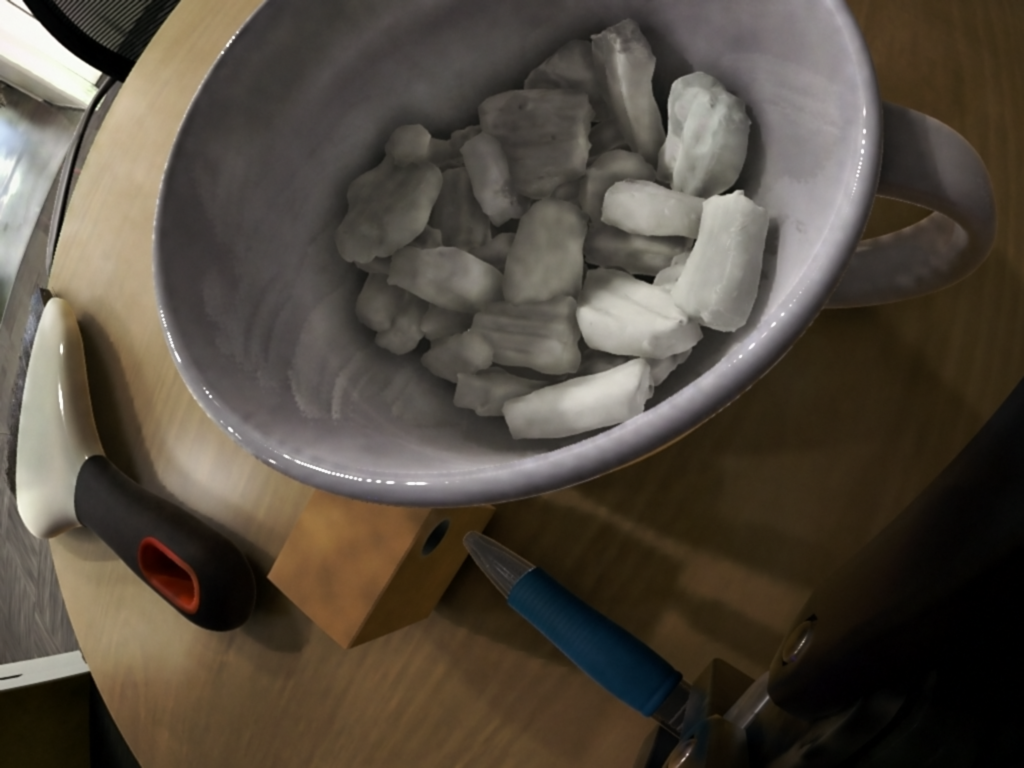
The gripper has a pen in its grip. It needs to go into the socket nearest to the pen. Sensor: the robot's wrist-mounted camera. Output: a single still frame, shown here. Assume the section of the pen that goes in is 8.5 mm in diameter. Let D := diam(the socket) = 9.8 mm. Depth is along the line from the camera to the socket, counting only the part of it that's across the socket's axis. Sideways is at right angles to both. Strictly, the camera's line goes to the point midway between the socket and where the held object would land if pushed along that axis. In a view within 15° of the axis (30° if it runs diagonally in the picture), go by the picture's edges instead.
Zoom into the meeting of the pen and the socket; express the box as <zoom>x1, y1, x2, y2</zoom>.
<zoom>380, 430, 620, 670</zoom>
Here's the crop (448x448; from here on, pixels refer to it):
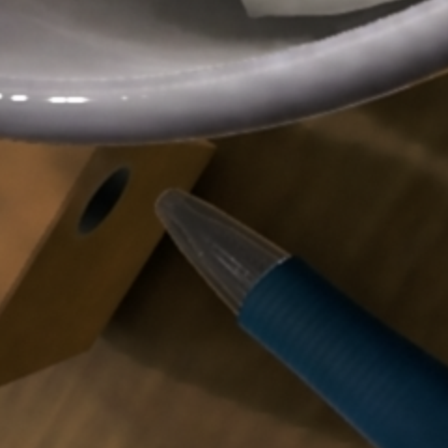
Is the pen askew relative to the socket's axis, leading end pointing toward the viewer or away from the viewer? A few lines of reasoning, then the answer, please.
If it were straight, the pen would be seen about 76° from end-on
It's seen about 63° from end-on
Its tail end leans 76 - 63 = 13° toward the viewer, so its leading end points away from the viewer
So: away
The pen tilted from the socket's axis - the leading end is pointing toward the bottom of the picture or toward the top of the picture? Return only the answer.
up
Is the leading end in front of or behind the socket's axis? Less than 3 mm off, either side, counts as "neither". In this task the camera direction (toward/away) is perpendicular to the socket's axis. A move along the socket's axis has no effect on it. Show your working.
Leading end at (165, 199), socket at (104, 201)
Gap along the axis ≈ 5.5 mm
Pushed straight in, it lands at (129, 174)
Its miss has a component of 4.7 px away from the viewer
Scale that way ≈ 2.43 px/mm
Offset = 4.7 / 2.43 = 1.9 mm
So: neither
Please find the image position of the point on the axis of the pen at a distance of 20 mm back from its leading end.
(287, 307)
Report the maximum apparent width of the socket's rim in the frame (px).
82 px
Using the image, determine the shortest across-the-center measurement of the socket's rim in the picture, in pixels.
24 px
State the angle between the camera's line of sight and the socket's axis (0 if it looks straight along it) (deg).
73°
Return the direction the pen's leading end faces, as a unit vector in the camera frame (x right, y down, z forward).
[-0.70, -0.45, 0.55]
